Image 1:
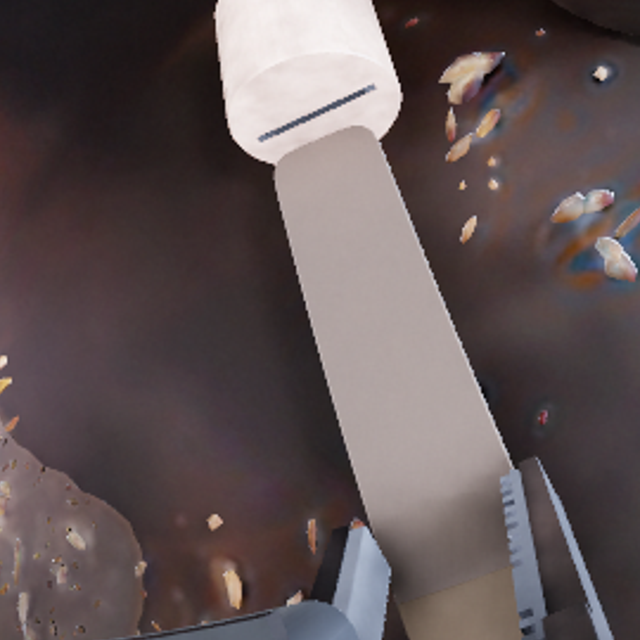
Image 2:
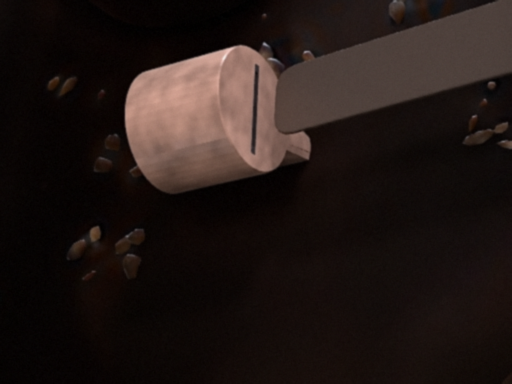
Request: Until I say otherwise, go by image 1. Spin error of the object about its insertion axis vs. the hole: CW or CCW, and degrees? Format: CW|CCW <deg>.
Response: CW 6.2
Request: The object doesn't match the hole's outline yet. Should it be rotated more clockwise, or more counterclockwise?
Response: It should be rotated more counterclockwise.
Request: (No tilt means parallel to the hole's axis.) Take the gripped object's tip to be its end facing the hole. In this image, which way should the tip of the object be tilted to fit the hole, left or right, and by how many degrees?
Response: Right, 3.2 degrees
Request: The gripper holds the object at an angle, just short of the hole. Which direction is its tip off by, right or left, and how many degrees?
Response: Left, 3.2 degrees
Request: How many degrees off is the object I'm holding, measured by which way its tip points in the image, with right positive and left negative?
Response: -3.2°
